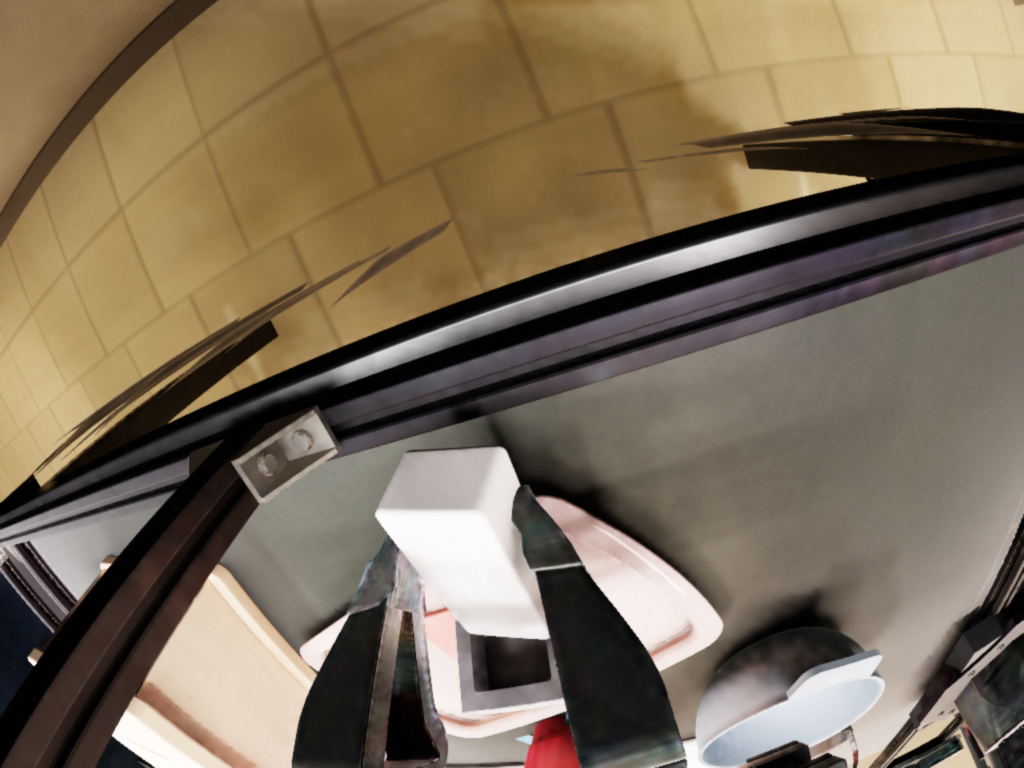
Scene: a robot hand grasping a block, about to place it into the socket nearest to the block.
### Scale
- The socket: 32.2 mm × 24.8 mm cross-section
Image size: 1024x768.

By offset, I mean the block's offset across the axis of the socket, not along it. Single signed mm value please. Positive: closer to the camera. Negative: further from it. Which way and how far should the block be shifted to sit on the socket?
-1.1
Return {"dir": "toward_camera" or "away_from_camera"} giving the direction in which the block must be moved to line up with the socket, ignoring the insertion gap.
{"dir": "away_from_camera"}
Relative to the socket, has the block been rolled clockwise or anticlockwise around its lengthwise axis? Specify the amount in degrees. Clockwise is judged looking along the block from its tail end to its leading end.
13 deg clockwise
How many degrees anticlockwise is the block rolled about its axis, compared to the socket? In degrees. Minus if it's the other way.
-13
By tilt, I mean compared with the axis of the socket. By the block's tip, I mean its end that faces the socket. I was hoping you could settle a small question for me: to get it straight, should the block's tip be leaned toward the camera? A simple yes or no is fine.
Yes
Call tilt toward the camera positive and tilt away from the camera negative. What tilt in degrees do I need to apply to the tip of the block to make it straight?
+6°
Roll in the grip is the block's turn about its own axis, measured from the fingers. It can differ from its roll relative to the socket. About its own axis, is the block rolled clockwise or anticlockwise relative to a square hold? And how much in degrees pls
16 deg clockwise
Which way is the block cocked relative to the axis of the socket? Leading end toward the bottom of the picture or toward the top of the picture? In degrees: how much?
18 deg down
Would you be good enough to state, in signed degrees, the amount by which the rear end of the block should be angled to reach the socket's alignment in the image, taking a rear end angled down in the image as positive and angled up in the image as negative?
+18°
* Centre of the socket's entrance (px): (508, 655)
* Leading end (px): (515, 609)
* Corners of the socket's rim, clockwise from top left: (469, 632), (542, 615), (552, 680), (474, 692)
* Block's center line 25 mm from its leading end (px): (494, 574)
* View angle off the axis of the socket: 30 deg
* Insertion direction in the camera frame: [0.48, 0.56, 0.67]
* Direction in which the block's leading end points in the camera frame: [0.28, 0.79, 0.54]
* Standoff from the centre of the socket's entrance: 7.3 mm
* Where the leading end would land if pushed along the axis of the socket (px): (524, 612)
